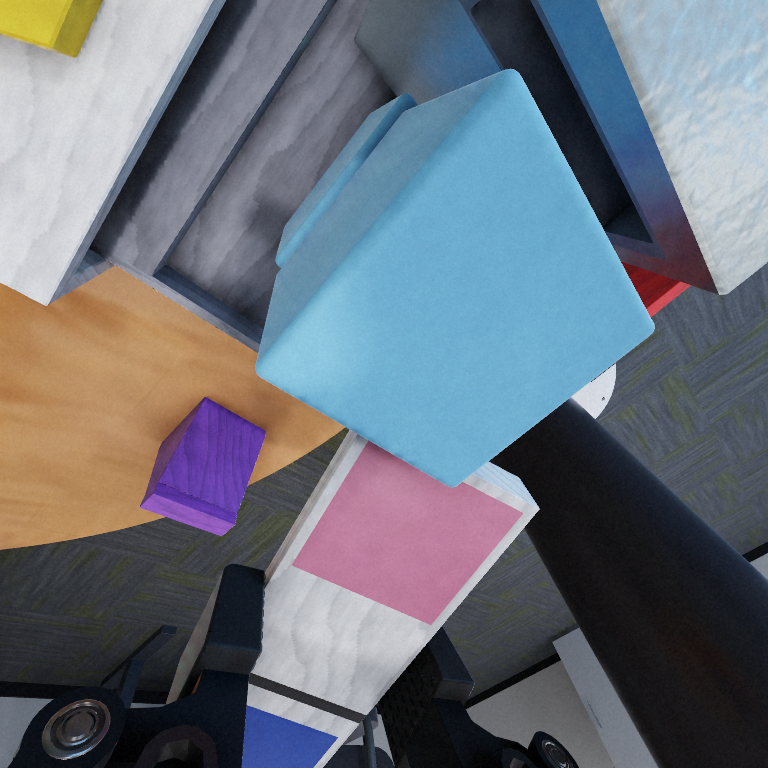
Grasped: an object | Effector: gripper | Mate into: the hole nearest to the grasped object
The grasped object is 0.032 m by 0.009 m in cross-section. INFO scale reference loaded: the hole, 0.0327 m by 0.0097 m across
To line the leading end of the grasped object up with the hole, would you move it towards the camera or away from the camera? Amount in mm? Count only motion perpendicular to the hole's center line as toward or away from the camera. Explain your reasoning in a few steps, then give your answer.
Leading end at [452, 451], hole at [570, 138]
Gap along the axis ≈ 39.2 mm
Pushed straight in, it lands at [668, 265]
Its miss has a component of 31.0 px away from the camera
Scale that way ≈ 4.06 px/mm
Offset = 31.0 / 4.06 = 7.6 mm
Answer: Towards, 7.6 mm
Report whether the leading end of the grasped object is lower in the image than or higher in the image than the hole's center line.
Lower
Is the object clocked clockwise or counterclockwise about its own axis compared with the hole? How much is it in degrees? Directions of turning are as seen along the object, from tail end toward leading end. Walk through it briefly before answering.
Across its leading end, its midline runs from [367, 406] to [529, 492]
Matched to the hole, that would run from [370, 421] to [516, 474]
So it's rolled about 18° counterclockwise
Answer: Counterclockwise, 18°
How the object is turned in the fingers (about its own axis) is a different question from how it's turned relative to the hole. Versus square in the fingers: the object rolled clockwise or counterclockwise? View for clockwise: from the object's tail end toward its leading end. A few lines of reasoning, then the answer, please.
Across its leading end, its midline runs from [367, 406] to [529, 492]
Square in the fingers, that would run from [368, 415] to [521, 481]
So it's rolled about 11° counterclockwise
Answer: Counterclockwise
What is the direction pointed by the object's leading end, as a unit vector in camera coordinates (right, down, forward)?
[0.50, -0.83, -0.26]
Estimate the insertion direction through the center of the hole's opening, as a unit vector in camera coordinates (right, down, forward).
[0.66, -0.68, -0.31]
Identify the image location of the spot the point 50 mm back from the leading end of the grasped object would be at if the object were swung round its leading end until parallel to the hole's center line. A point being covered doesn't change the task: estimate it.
[279, 599]
